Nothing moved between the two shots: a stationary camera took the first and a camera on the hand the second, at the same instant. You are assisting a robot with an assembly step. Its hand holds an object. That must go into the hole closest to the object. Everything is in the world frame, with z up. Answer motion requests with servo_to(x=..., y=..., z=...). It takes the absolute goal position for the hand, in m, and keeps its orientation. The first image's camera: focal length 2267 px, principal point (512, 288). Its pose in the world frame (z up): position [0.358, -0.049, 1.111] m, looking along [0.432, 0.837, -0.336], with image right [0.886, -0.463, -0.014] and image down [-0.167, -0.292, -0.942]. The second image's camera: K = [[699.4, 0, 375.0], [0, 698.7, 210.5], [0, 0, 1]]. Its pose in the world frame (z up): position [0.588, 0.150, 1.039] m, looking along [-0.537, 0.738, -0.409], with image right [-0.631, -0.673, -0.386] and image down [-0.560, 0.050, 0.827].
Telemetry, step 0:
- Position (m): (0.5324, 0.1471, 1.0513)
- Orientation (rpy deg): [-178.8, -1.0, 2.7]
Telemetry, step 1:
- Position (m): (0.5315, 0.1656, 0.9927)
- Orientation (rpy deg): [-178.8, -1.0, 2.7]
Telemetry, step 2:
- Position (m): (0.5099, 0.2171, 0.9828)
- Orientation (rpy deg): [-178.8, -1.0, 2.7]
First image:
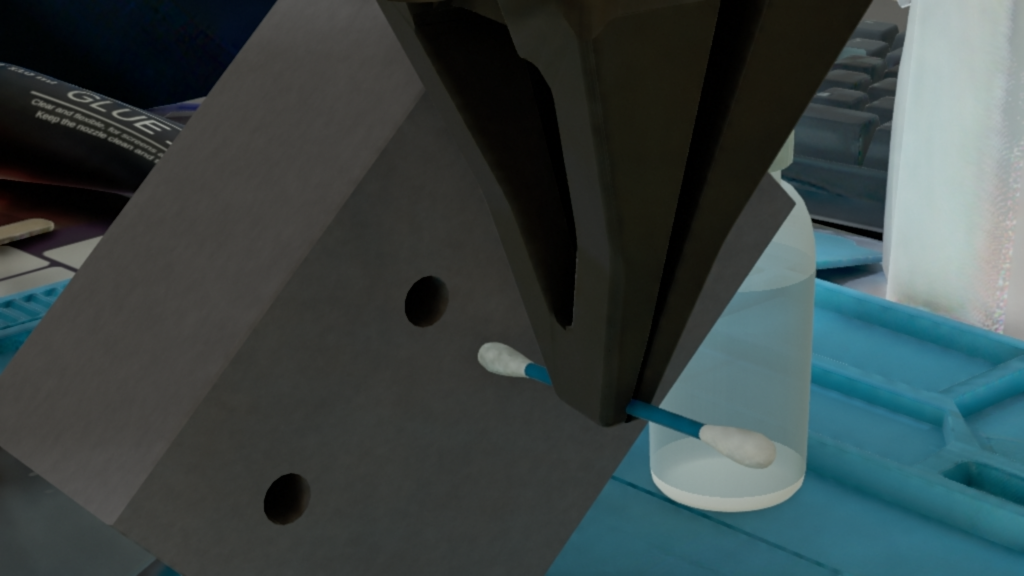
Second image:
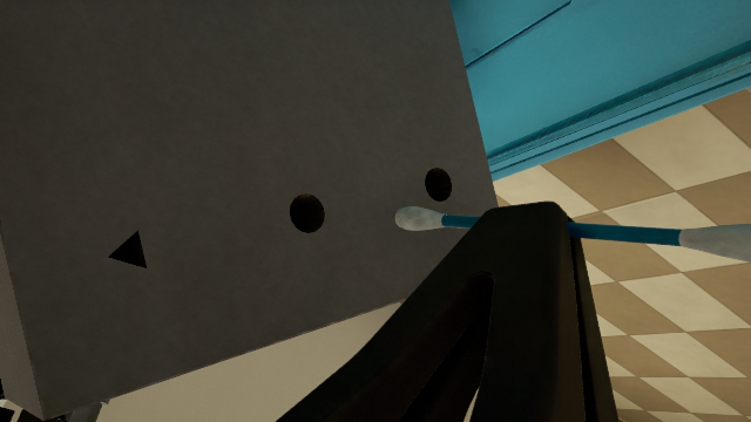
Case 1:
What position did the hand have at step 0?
(0.5324, 0.1471, 1.0513)
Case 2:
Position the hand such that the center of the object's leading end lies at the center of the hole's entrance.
servo_to(x=0.5129, y=0.2447, z=0.9823)
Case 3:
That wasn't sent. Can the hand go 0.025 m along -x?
servo_to(x=0.4849, y=0.2171, z=0.9828)
